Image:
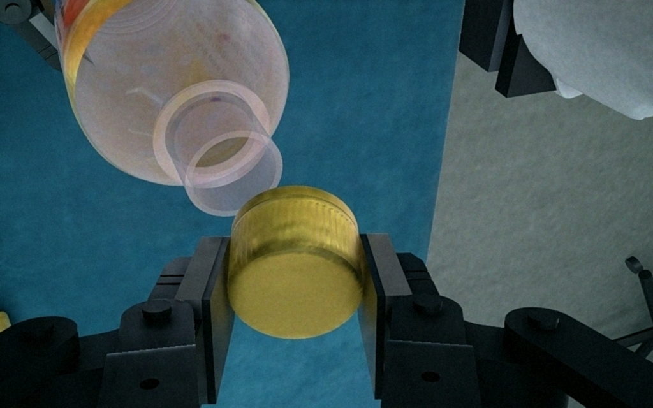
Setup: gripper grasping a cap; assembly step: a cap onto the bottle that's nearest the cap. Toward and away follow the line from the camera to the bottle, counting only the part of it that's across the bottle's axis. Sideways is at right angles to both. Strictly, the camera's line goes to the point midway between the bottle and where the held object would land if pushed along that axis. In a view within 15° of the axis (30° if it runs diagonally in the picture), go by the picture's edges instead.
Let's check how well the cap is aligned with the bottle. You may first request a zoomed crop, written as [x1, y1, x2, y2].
[140, 30, 450, 340]
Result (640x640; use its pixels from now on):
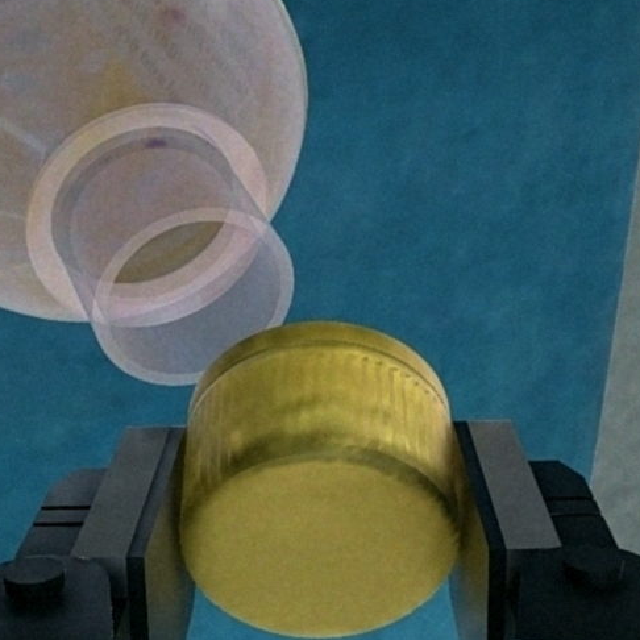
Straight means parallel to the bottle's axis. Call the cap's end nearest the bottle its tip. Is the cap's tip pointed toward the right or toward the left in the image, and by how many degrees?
Toward the right, 19°
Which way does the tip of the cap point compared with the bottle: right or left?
Right
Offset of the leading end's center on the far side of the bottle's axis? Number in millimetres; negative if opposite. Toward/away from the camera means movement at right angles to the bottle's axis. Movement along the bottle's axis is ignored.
+11
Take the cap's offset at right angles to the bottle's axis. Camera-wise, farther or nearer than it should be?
Farther
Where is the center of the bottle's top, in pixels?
(196, 300)
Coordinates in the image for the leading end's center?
(319, 425)
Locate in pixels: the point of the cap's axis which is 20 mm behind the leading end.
(320, 550)
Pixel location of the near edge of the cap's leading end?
(271, 328)
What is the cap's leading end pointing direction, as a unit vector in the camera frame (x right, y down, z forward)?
[-0.04, -0.62, 0.78]
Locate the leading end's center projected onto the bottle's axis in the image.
(243, 387)
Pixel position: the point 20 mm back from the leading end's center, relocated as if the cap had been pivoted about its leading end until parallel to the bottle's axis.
(386, 537)
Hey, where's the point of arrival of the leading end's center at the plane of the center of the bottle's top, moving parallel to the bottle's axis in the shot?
(268, 339)
